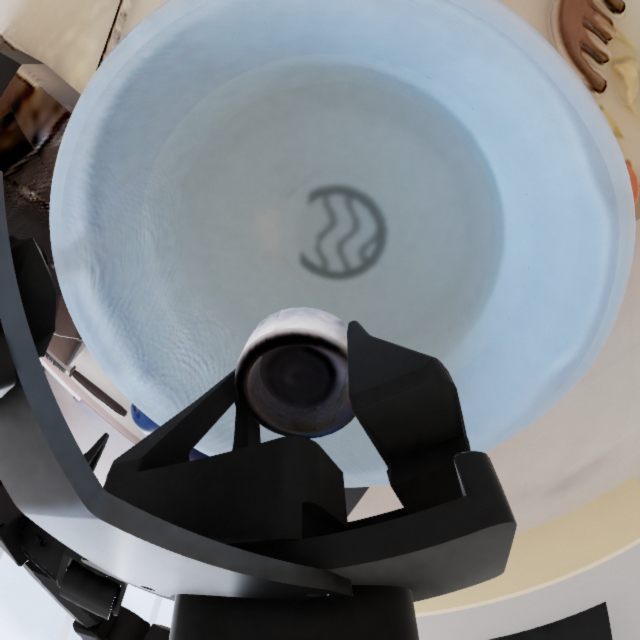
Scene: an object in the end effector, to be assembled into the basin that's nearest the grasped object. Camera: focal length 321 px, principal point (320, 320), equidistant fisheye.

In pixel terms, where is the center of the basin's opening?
(317, 301)
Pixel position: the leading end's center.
(303, 365)
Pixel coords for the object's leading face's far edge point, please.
(294, 412)
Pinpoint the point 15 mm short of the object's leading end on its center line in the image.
(300, 382)
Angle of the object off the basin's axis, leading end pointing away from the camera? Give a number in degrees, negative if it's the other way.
12
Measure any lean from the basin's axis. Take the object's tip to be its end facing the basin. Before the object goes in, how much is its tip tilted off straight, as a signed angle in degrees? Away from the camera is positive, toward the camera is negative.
+12°
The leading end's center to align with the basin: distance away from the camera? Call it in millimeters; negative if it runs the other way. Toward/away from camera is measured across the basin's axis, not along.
-30.4
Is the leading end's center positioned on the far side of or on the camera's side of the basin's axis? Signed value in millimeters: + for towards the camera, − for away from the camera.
-30.4
